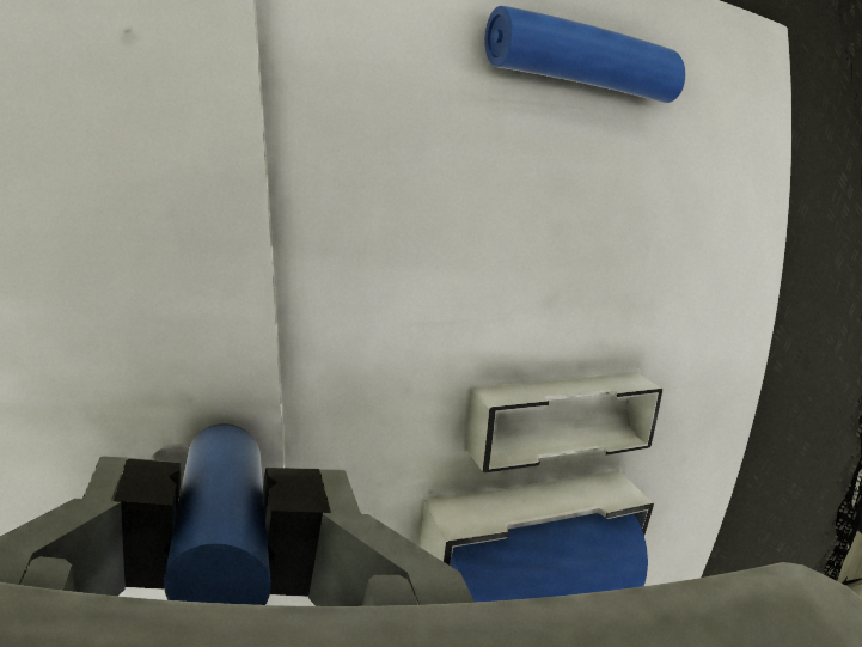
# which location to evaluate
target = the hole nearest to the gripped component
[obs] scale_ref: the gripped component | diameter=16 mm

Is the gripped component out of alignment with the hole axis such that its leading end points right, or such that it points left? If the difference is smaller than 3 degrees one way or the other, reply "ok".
ok
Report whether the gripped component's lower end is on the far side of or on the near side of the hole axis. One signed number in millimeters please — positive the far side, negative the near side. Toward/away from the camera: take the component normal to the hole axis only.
-7.3
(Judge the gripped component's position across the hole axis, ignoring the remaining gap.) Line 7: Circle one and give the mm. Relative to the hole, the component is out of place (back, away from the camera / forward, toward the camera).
Forward, toward the camera, 7.3 mm
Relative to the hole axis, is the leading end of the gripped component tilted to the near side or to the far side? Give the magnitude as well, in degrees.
far side, 4 degrees
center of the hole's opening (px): (181, 477)
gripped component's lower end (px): (224, 456)
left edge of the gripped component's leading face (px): (188, 452)
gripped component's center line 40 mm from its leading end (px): (218, 557)
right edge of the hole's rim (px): (218, 480)
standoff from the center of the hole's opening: 1.5 mm
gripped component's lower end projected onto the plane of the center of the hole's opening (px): (224, 453)
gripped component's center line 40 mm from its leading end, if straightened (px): (223, 573)
